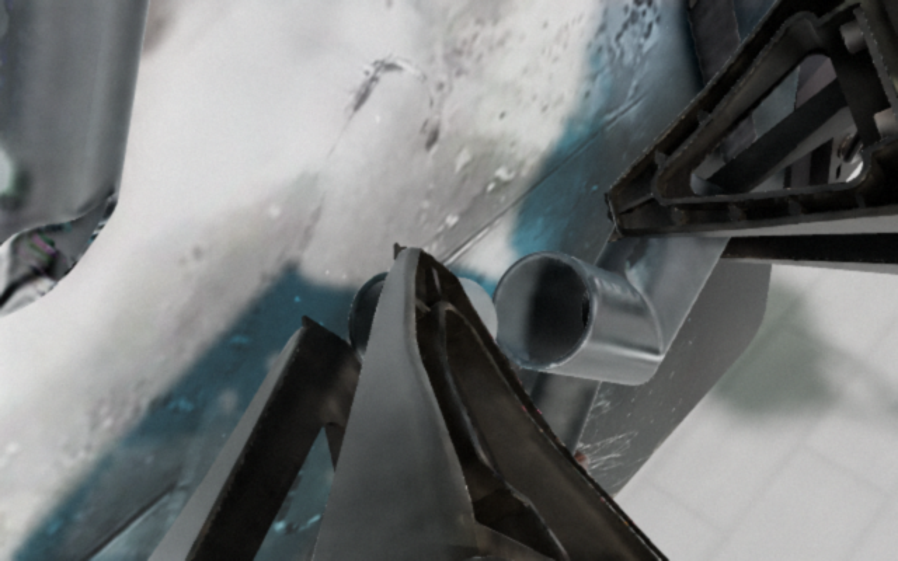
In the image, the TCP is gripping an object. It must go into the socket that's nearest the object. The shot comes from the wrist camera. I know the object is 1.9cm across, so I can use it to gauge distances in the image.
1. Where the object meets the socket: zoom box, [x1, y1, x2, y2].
[350, 240, 610, 500]
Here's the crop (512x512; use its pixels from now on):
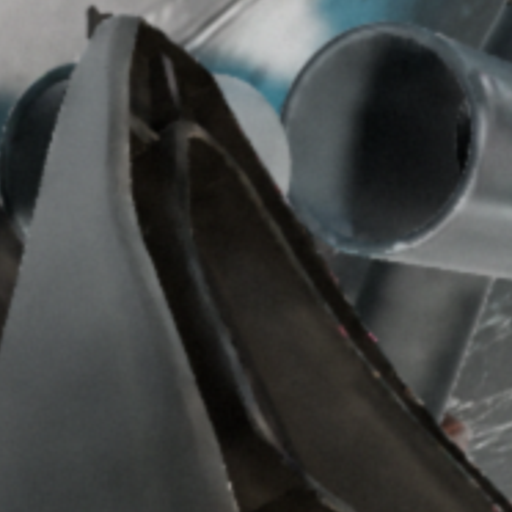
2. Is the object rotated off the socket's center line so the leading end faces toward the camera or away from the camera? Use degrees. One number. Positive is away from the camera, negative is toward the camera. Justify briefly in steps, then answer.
Leading end at [210, 167]
10 mm back along its center line: [159, 167]
If it were straight, that would be at [152, 154]
The difference has a component of 9.2 px toward the camera
At about 8.26 px/mm, that's 9.2 / 8.26 = 1.1 mm
Its back end leans asin(1.1 / 10) = 6° that way, so its leading end points away from the camera
=> 6
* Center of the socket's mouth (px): [375, 137]
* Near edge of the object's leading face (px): [292, 188]
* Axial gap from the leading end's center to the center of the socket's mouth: 31.1 mm
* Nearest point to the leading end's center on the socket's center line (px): [226, 95]
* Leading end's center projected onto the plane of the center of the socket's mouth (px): [361, 200]
